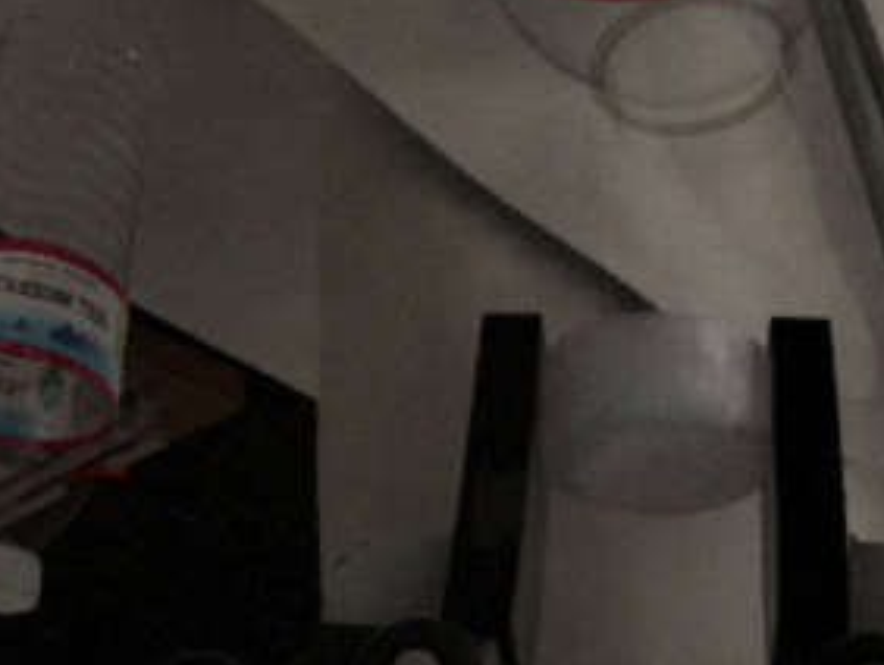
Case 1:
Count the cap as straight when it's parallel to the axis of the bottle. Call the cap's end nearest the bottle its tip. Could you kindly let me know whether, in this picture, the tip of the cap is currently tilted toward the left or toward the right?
The tip is tilted toward the right.
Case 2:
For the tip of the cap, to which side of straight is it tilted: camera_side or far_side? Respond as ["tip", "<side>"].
["tip", "far_side"]
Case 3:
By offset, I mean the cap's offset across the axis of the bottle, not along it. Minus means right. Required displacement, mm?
-11 mm
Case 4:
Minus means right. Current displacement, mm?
11 mm
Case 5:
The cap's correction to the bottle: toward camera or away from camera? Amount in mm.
Toward camera, 7 mm.
